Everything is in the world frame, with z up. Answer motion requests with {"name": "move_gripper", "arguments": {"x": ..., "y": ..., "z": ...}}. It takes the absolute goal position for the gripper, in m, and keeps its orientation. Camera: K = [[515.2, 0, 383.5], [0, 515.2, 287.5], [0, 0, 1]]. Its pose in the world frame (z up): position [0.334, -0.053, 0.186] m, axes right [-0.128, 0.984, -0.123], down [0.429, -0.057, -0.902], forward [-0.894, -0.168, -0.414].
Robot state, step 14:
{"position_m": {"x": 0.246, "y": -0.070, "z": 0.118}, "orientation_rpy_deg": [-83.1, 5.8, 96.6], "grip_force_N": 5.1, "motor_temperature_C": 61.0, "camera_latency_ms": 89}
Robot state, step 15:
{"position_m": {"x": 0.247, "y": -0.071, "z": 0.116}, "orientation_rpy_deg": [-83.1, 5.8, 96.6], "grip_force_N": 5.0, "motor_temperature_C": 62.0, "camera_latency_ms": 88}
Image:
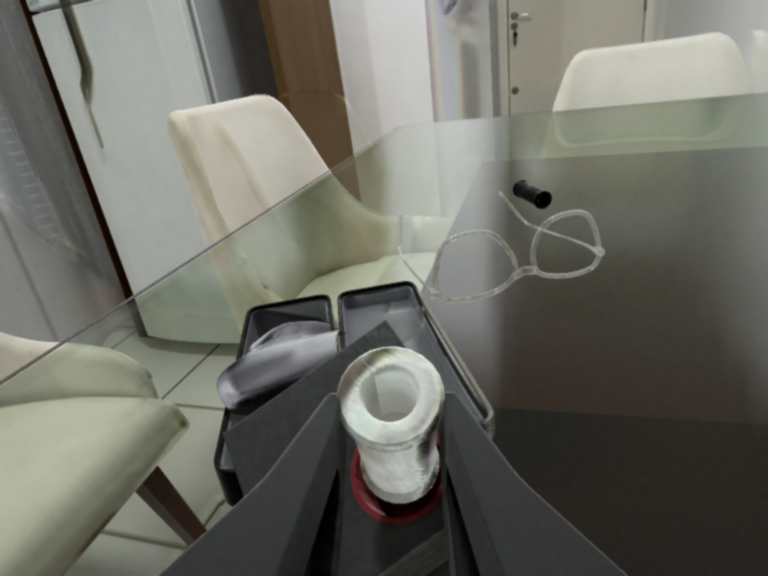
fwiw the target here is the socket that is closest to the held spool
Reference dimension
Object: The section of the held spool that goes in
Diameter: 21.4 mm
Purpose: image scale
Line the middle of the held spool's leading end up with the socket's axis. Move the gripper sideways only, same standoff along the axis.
{"name": "move_gripper", "arguments": {"x": 0.246, "y": -0.074, "z": 0.116}}
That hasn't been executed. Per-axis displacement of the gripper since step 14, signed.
{"x": 0.001, "y": -0.001, "z": -0.002}
